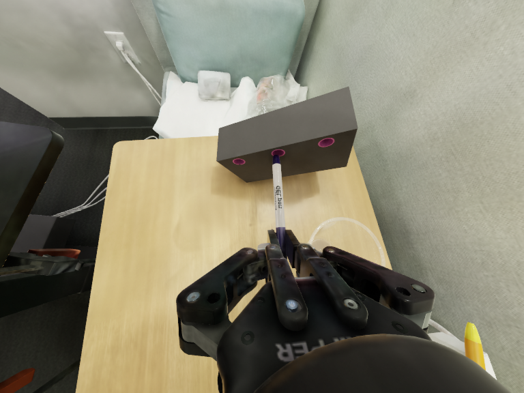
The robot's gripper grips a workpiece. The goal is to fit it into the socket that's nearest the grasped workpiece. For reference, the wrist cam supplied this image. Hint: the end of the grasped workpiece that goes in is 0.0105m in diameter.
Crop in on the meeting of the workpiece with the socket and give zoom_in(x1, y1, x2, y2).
zoom_in(210, 120, 310, 220)
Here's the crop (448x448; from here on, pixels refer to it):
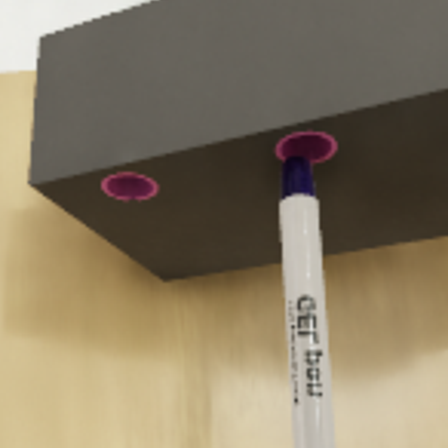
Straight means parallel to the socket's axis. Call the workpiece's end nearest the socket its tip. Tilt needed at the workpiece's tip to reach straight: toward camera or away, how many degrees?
Toward, 2°
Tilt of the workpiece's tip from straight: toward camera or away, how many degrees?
Away, 2°
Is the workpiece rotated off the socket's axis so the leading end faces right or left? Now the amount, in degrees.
Left, 1 deg
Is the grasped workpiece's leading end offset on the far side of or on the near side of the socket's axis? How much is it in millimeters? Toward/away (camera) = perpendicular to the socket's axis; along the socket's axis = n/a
Far side, 4 mm
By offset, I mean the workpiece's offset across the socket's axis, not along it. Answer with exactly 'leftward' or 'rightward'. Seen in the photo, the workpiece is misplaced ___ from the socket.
leftward
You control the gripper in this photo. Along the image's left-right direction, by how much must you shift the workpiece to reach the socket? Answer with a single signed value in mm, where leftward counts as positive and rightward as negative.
-3 mm
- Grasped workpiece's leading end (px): [295, 158]
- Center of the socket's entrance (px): [306, 148]
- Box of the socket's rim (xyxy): [280, 134, 332, 162]
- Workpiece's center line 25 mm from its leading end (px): [300, 239]
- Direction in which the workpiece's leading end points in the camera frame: [-0.02, -0.95, 0.30]
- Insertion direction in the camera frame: [-0.01, -0.96, 0.27]
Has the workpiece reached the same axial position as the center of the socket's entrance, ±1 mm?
Yes
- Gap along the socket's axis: 0 mm
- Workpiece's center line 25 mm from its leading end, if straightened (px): [299, 240]
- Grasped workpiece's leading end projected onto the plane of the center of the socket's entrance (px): [295, 157]
